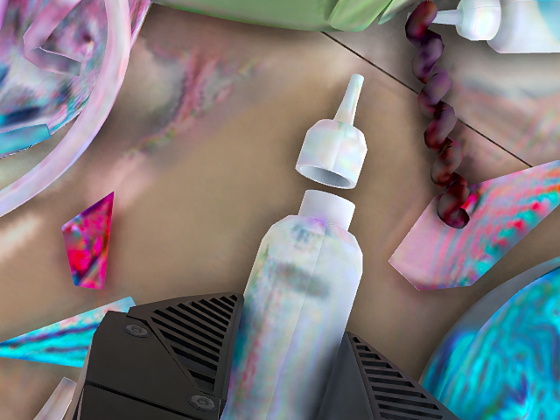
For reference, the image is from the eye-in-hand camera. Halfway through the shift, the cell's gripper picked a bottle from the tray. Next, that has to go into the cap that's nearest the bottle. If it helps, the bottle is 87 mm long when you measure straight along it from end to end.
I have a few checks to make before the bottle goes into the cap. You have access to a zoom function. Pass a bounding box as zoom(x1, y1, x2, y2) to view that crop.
zoom(220, 110, 480, 370)
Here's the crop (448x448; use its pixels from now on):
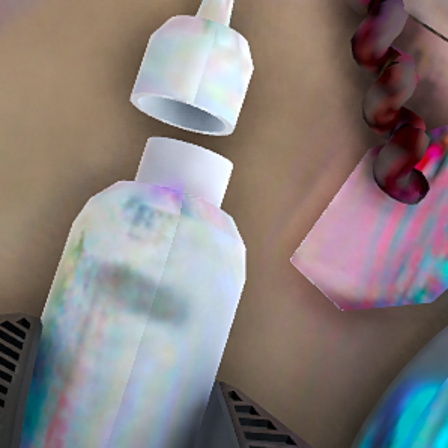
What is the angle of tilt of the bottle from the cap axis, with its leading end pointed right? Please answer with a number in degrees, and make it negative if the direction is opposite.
0
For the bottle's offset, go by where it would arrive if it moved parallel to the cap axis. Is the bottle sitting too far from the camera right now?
No
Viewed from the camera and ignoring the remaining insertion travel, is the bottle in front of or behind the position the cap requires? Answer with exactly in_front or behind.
in_front
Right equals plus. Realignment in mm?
-4 mm
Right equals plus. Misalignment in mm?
4 mm
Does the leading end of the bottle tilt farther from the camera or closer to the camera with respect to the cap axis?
closer
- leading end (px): (190, 152)
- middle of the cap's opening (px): (181, 114)
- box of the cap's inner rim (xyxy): [137, 96, 226, 132]
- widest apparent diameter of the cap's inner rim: 92 px
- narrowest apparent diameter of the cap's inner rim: 23 px
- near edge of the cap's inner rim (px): (185, 102)
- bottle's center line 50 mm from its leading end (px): (99, 433)
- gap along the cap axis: 8 mm
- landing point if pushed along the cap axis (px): (204, 110)
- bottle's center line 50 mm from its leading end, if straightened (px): (99, 434)
